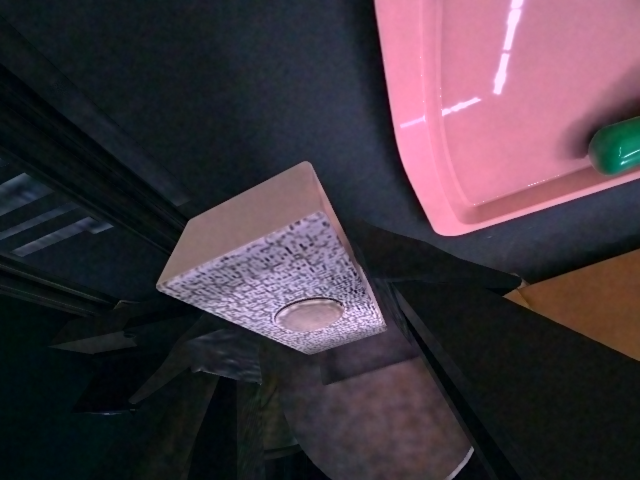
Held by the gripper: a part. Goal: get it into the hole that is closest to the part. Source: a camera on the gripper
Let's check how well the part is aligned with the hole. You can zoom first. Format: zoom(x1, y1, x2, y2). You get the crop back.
zoom(120, 160, 410, 450)
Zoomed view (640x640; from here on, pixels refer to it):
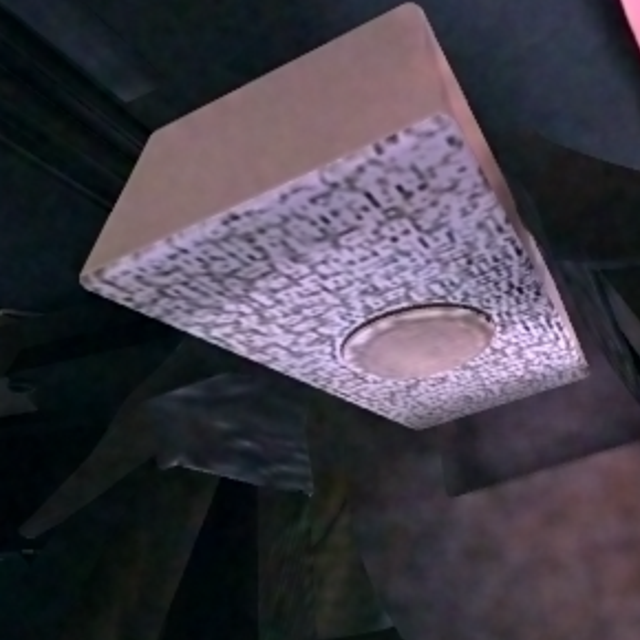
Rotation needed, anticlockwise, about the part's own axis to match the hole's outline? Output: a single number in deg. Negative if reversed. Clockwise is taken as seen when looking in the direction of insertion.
1
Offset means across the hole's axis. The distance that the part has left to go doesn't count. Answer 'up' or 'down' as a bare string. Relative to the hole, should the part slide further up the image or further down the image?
down
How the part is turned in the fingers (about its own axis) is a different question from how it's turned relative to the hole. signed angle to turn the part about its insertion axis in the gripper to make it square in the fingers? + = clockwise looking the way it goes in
-2°
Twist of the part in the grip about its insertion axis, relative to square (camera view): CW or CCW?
CW
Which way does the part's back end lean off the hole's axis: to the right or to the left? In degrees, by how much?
right, 1°
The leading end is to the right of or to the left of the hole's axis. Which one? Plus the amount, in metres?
left, 0.0070 m
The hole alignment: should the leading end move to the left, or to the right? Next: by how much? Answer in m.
right, 0.0070 m
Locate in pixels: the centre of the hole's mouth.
(528, 393)
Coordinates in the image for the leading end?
(488, 352)
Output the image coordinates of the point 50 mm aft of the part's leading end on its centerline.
(365, 228)
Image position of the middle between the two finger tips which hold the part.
(393, 217)
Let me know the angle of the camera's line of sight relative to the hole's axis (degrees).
19°
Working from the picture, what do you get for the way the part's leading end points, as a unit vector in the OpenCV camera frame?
[0.39, 0.61, 0.69]
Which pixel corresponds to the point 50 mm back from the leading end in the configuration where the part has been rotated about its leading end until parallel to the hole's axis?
(362, 227)
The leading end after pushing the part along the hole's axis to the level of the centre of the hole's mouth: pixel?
(490, 354)
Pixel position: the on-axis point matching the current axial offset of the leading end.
(526, 391)
